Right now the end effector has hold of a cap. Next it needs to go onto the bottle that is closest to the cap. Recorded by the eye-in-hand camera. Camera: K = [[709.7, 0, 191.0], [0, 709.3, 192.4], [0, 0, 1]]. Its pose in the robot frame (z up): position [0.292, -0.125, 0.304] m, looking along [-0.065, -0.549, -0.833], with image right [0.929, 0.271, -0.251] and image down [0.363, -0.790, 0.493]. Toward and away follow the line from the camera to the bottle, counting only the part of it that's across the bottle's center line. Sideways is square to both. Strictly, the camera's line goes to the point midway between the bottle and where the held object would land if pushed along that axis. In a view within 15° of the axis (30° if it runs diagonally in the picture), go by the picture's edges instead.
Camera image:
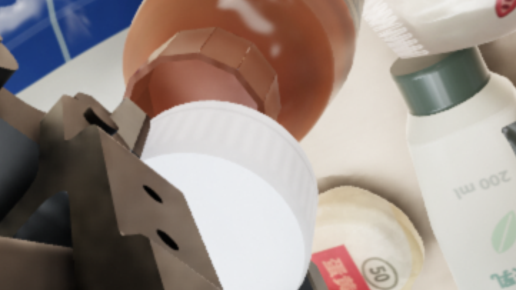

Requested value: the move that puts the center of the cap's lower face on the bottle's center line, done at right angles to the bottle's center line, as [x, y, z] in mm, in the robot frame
[-10.5, 2.5, 0.0]
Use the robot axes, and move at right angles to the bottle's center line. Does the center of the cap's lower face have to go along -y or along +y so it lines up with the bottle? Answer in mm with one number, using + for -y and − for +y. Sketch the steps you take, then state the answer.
Move right ≈ -10.7 mm, along [0.99, -0.13, 0.00]
Move to the far side ≈ -1.1 mm, along [-0.13, -0.99, 0.00]
y: -10.7 × -0.13 + -1.1 × -0.99 = 2.5 mm
Final answer: -2.5
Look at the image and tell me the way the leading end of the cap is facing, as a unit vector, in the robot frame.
[-0.03, -0.01, -1.00]
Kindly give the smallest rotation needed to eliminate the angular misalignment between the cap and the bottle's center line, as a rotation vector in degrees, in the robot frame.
[1, -2, 0]
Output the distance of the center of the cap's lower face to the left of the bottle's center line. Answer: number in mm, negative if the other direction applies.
-10.7
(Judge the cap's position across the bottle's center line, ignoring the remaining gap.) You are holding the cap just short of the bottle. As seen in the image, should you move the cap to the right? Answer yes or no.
No
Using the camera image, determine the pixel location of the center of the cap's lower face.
[218, 189]
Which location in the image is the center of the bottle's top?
[192, 126]
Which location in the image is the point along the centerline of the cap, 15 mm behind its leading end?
[203, 230]
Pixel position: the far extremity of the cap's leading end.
[181, 257]
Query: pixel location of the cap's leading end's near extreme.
[262, 109]
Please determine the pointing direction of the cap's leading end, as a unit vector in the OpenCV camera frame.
[0.21, -0.49, 0.84]
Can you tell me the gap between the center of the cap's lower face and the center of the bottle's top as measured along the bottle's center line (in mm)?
15.5 mm
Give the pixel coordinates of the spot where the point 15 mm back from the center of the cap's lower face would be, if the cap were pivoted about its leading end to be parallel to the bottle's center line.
[200, 230]
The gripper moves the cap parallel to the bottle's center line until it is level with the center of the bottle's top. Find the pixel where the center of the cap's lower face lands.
[234, 154]
